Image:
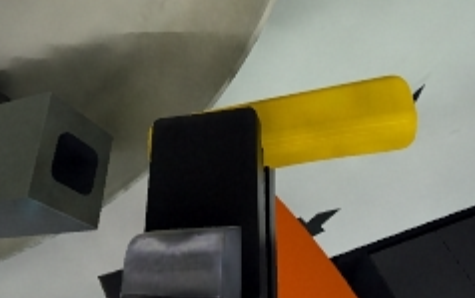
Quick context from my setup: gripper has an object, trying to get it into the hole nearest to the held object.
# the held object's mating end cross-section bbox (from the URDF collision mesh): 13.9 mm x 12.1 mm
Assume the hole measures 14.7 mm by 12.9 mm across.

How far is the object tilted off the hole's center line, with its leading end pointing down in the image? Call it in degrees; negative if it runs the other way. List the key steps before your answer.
Leading end at (154, 154)
50 mm back along its center line: (392, 113)
If it were straight, that would be at (393, 115)
The difference has a component of 1.8 px up in the image
At about 5.4 px/mm, that's 1.8 / 5.4 = 0.3 mm
Its tail end leans asin(0.3 / 50) = 0° that way
Answer: 0
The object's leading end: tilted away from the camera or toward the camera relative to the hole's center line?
toward
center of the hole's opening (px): (76, 164)
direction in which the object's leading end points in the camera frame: [-0.96, 0.15, 0.24]
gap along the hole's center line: 21.9 mm
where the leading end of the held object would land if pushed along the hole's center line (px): (77, 166)
